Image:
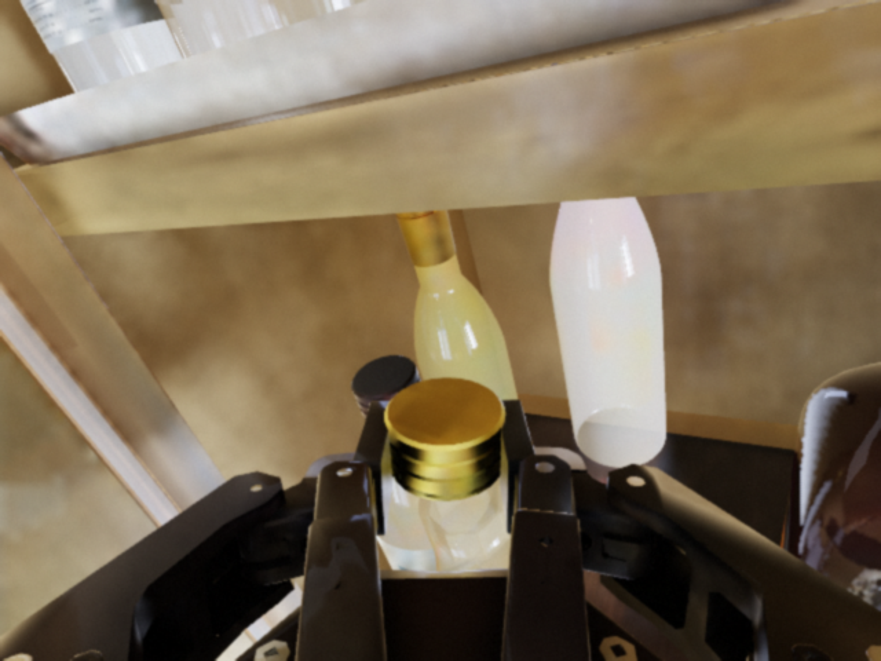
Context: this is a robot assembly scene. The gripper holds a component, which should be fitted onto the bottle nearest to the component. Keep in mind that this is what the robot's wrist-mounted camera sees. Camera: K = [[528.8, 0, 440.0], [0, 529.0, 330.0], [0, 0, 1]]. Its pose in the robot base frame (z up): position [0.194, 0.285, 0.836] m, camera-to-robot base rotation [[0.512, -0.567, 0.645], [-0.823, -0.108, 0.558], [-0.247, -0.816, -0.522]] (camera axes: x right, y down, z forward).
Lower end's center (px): (446, 459)
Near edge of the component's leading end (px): (461, 500)
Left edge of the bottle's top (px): (418, 514)
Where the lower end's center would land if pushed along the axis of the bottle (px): (468, 521)
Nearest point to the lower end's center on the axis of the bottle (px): (442, 437)
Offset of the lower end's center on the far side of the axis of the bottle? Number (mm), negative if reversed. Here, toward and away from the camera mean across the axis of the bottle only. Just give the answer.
-9.6
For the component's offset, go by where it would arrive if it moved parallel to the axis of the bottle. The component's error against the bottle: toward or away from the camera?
Toward
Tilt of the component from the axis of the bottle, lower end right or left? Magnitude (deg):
13° left
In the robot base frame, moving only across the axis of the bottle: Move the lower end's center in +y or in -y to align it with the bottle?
+y
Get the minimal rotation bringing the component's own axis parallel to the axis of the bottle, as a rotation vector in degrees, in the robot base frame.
[-7, -11, 0]
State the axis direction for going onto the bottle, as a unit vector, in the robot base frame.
[0.00, 0.00, -1.00]
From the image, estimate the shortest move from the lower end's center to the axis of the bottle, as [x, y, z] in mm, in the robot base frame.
[7.4, 6.2, 0.0]
